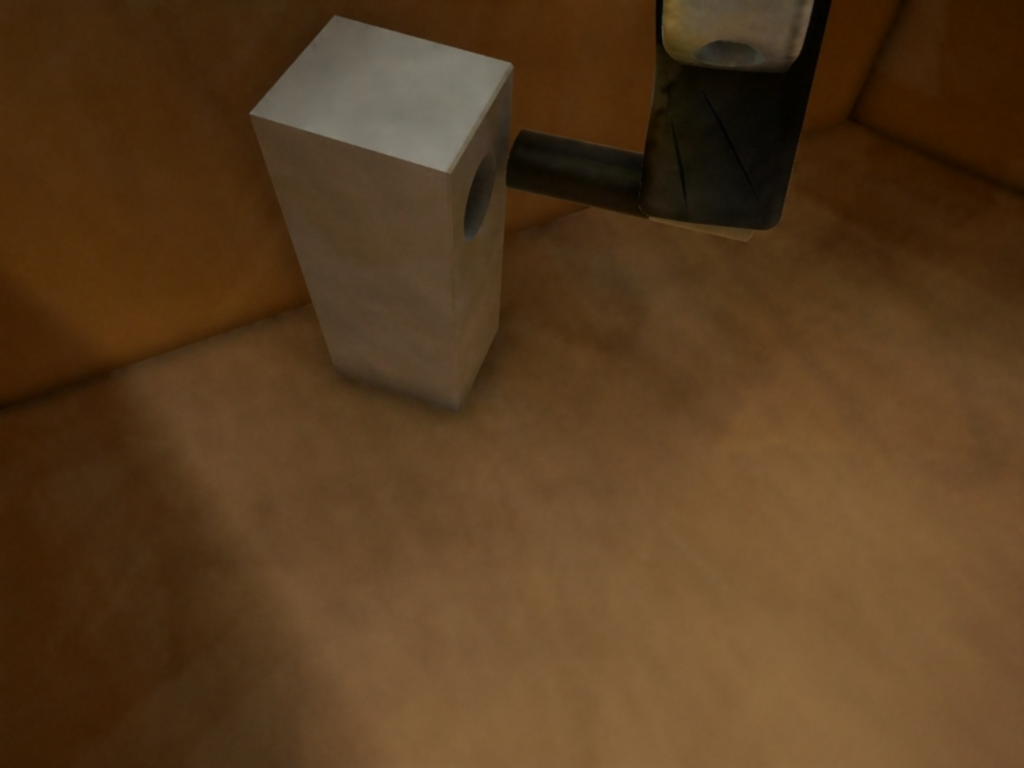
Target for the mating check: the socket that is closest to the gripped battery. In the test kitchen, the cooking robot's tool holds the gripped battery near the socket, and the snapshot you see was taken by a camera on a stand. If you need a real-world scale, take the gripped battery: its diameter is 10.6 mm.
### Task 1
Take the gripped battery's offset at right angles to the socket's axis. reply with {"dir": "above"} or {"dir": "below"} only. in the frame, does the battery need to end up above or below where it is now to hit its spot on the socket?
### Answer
{"dir": "below"}
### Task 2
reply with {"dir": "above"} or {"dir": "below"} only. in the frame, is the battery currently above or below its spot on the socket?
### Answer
{"dir": "above"}
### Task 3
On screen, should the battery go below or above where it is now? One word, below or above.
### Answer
below
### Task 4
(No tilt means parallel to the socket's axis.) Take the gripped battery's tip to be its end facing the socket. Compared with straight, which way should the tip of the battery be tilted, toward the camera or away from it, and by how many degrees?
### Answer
Toward the camera, 3°
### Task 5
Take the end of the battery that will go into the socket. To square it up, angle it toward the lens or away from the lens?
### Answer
Toward the lens
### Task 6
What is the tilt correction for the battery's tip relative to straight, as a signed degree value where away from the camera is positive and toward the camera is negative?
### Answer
-3°
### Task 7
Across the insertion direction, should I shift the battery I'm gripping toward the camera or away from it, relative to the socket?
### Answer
I should shift it toward the camera.
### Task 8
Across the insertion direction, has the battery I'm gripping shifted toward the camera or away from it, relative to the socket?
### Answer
It has shifted away from the camera.
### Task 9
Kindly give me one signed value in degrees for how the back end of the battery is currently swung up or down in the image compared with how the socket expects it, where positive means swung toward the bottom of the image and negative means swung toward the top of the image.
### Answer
-3°
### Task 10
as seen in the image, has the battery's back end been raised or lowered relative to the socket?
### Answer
it's been raised.
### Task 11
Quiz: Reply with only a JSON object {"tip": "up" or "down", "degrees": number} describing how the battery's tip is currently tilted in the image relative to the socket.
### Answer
{"tip": "down", "degrees": 3}
